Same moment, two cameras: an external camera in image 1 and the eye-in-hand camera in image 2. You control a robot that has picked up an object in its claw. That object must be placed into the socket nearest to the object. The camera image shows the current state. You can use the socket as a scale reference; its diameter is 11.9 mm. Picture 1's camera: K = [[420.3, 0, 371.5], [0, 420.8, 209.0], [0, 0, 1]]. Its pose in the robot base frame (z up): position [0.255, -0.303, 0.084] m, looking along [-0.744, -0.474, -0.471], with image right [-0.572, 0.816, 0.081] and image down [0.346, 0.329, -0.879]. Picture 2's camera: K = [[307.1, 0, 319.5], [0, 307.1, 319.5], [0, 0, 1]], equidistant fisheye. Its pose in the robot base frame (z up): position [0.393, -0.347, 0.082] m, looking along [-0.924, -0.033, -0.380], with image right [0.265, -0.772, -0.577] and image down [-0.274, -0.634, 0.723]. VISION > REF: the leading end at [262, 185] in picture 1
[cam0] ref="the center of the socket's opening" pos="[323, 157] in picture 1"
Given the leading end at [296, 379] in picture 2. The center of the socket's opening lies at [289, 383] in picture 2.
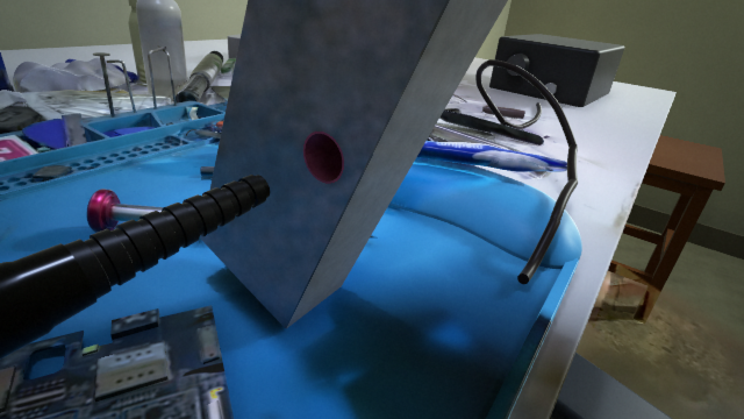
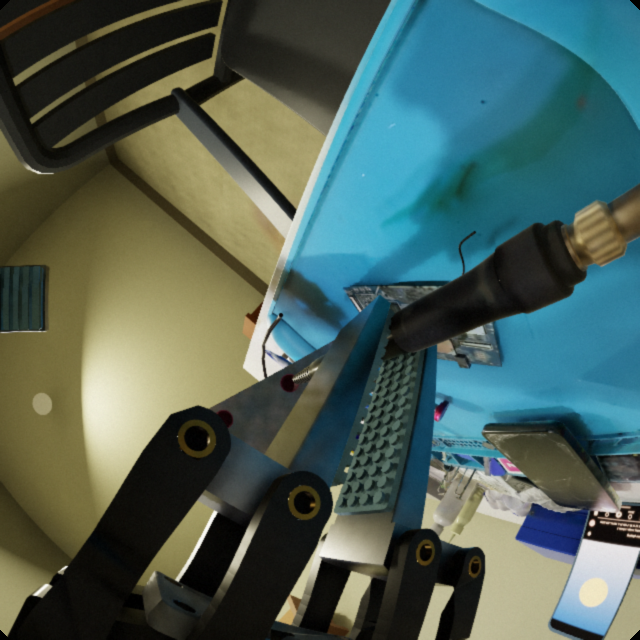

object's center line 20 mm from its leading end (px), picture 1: [174, 227]
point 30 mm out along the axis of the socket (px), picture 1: [219, 198]
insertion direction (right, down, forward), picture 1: [0.57, -0.35, 0.74]
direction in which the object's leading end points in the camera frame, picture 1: [0.63, -0.42, 0.65]
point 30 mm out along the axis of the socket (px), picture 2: [298, 379]
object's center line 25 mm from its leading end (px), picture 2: [310, 373]
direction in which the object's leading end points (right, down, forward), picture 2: [-0.38, 0.31, 0.87]
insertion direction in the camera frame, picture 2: [-0.27, 0.27, 0.92]
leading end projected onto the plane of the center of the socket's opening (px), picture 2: [291, 382]
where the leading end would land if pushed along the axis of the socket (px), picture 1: [321, 162]
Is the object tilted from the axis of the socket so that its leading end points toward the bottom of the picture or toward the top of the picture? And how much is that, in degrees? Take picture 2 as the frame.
3° down
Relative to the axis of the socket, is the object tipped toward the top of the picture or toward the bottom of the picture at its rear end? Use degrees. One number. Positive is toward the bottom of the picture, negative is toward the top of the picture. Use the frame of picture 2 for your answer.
-3
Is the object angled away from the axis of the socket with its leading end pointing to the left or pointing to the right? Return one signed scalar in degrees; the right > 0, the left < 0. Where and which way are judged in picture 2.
-7
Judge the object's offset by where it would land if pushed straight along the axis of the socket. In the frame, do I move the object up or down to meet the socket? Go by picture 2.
down
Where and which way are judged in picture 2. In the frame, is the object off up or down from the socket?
up
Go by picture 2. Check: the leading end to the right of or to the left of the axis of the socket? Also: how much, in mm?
1 mm right
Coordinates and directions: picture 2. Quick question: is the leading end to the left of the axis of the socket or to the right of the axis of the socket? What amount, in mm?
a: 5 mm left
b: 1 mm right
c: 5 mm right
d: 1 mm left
b
